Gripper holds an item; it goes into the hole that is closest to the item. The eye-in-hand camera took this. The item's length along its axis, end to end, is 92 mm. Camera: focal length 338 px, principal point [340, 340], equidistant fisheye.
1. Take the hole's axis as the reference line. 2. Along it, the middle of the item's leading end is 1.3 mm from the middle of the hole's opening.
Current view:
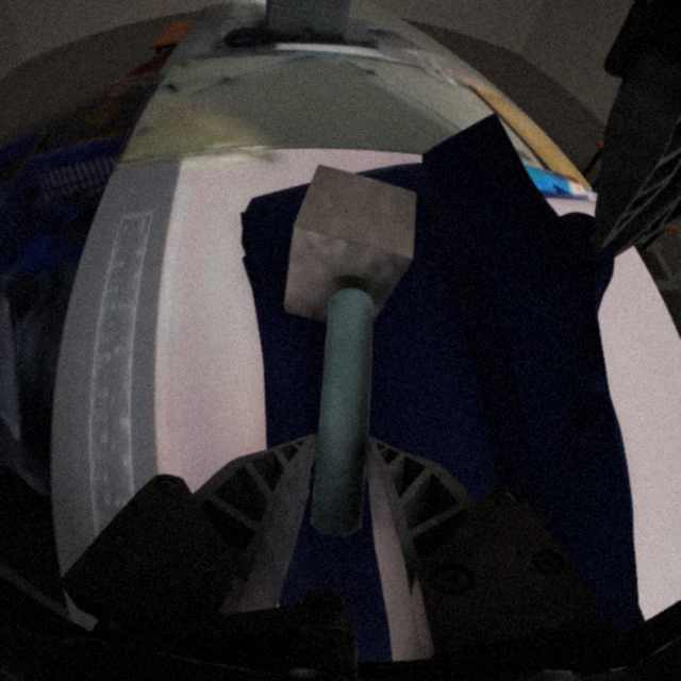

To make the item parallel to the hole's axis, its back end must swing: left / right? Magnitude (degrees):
7° left

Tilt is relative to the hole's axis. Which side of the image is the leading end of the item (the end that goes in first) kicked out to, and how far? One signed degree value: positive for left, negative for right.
7°

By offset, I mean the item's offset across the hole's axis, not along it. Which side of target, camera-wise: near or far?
Far.

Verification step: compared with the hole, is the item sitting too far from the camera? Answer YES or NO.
YES

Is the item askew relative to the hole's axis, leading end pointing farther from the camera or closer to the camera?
closer

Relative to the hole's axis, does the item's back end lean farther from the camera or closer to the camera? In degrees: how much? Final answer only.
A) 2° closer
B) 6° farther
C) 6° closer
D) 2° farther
B

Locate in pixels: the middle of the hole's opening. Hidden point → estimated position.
[352, 289]

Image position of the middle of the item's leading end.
[351, 294]

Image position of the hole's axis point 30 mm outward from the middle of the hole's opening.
[339, 355]

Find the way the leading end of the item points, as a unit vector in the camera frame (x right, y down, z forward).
[0.07, -0.94, 0.34]

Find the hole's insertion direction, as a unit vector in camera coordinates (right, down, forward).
[0.18, -0.88, 0.45]

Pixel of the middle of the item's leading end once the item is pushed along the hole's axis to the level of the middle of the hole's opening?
[352, 292]

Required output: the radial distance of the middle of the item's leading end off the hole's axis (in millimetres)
2.2
